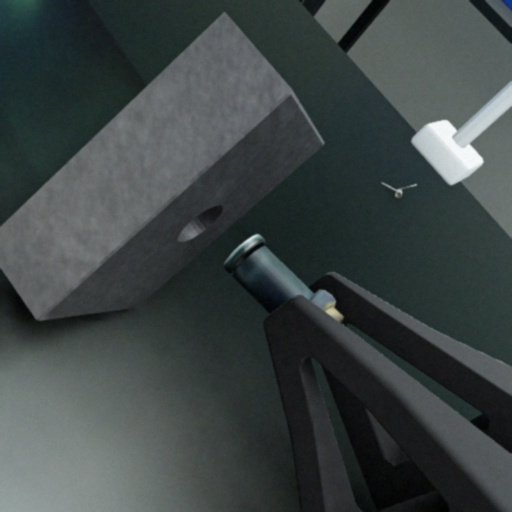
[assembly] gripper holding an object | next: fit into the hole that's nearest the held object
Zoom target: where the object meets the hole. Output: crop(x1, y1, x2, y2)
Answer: crop(140, 130, 300, 290)
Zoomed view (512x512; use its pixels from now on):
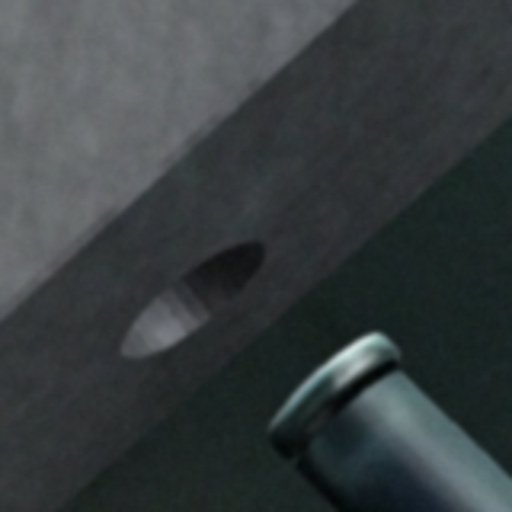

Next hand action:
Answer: Tilt the object's back end 4.6° to the left, pivoting on its leading end. Move the object 4.4 mm to the left and 2.3 mm toward the viewer. Then slide it straight in.
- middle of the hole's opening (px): (194, 300)
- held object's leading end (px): (323, 386)
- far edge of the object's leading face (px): (332, 399)
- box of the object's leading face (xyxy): [264, 331, 382, 441]
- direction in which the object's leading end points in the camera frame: [-0.67, -0.72, 0.18]
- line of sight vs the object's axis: 78.3°
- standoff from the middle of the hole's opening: 13.1 mm
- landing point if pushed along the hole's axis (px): (237, 276)
